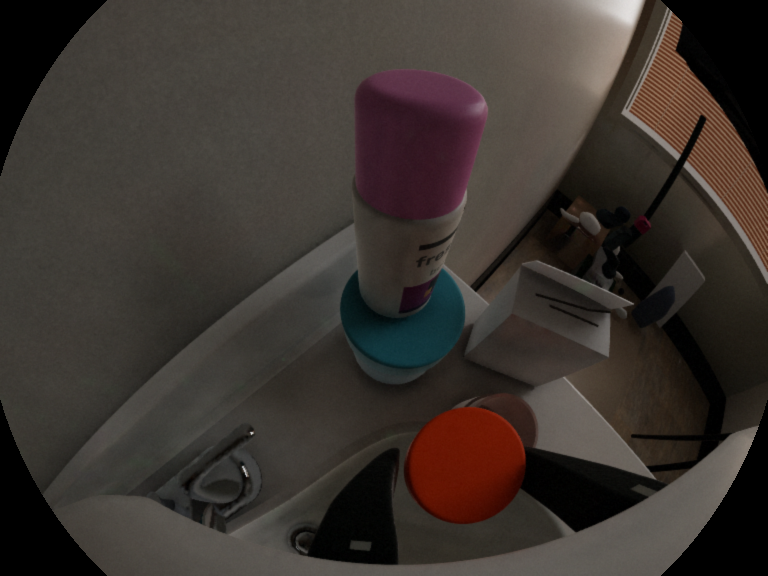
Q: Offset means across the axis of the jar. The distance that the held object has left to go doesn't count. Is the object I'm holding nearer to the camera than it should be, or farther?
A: It's nearer than it should be.
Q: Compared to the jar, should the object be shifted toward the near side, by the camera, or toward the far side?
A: Toward the far side, 28.0 mm.
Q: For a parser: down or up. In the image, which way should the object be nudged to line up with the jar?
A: up
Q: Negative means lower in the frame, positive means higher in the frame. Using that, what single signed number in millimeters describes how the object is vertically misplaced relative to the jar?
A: -21.1 mm
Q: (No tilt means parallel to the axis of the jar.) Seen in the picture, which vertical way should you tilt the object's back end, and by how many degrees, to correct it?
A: Down, 10°
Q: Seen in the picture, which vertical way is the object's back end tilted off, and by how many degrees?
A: Up, 10°
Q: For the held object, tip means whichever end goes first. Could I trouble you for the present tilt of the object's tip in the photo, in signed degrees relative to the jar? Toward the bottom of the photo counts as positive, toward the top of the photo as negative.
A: +10°
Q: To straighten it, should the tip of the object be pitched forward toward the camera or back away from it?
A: The tip should be pitched forward toward the camera.
